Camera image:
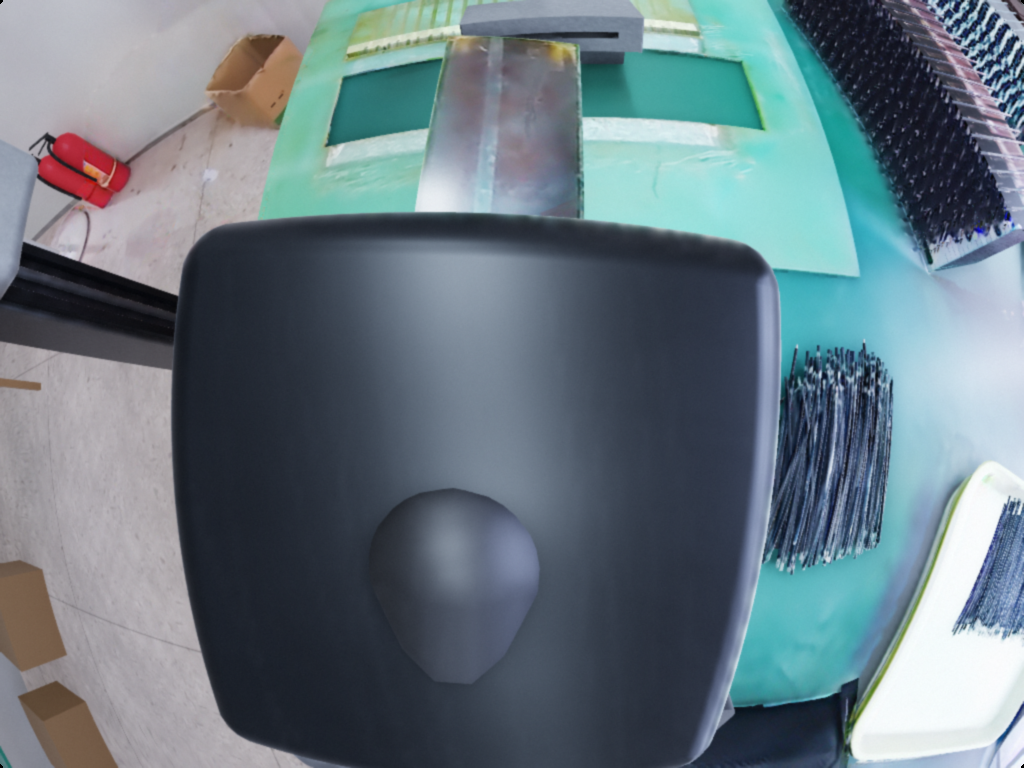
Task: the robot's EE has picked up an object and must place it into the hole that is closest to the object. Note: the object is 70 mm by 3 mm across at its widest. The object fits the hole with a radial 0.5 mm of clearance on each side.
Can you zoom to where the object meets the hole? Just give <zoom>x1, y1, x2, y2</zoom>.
<zoom>330, 0, 660, 330</zoom>
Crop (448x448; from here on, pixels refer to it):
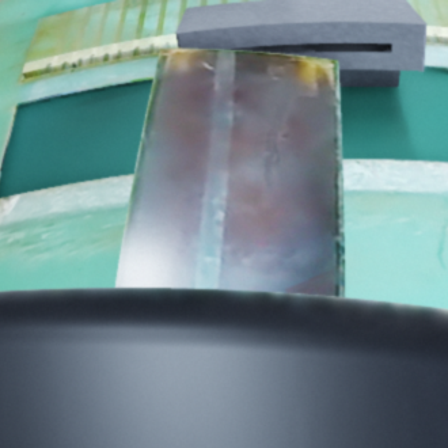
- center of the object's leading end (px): [249, 53]
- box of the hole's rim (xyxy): [211, 44, 391, 59]
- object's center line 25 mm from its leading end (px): [246, 92]
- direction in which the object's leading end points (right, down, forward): [0.05, -0.99, 0.11]
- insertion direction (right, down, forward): [0.02, -0.89, 0.45]
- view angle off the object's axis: 39 degrees
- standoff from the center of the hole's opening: 0.7 mm
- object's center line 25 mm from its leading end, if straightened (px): [248, 73]
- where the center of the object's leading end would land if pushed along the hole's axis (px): [249, 53]

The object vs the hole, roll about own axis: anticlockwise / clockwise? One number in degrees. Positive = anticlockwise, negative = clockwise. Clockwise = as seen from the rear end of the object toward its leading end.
-10

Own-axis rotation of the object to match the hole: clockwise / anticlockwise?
anticlockwise

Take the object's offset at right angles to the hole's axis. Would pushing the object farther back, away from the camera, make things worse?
Yes

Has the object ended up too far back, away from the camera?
Yes

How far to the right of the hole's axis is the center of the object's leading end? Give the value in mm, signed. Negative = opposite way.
-20.8

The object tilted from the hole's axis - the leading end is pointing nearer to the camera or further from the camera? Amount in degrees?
20 degrees nearer

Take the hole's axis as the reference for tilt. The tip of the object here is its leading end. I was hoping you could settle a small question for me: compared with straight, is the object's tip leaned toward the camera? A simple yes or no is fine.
Yes

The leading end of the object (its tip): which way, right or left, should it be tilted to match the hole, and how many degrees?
Left, 4°

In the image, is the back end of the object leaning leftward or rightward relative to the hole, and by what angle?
Leftward, 4°
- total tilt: 20 degrees
